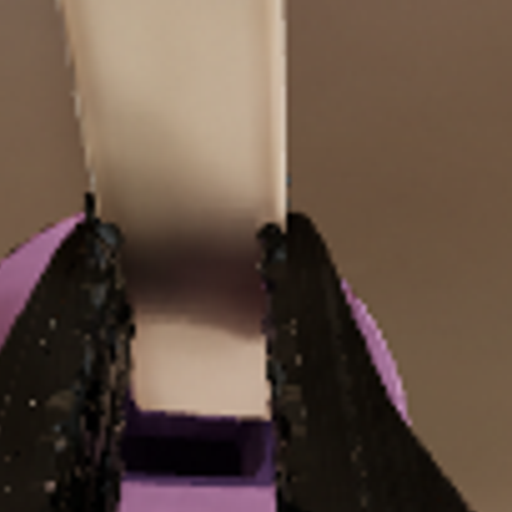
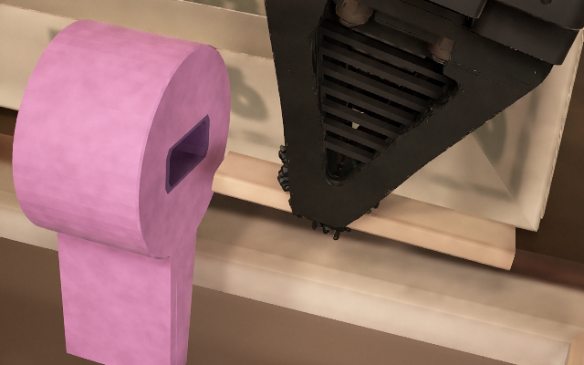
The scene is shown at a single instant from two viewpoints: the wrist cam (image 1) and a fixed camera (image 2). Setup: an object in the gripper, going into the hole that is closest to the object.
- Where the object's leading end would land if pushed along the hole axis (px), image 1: [202, 423]
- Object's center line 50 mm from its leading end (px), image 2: [399, 217]
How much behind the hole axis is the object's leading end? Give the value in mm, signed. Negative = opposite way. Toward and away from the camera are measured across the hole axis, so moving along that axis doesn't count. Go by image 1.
1.5
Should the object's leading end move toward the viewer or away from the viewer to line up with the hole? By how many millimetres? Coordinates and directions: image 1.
Toward, 1.5 mm
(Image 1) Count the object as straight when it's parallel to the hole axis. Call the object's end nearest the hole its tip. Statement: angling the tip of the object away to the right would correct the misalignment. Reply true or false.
false
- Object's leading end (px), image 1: [211, 390]
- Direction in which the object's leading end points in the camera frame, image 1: [0.04, 0.71, 0.70]
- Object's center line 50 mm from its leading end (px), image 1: [185, 141]
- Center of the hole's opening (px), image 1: [167, 426]
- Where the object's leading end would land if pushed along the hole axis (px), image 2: [181, 161]
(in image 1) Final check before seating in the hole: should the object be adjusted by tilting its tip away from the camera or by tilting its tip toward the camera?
It should be adjusted by tilting its tip 4° away from the camera.
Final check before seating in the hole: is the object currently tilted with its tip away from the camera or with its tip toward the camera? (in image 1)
It is tilted with its tip 4° toward the camera.
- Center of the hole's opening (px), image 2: [188, 153]
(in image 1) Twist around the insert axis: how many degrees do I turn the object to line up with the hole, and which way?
5°, counterclockwise
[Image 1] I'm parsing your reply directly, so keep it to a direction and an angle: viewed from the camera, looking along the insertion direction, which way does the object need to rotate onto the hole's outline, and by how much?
counterclockwise 5°
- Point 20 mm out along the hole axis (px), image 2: [255, 169]
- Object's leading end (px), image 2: [220, 170]
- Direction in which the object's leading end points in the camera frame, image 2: [-0.96, -0.25, 0.09]
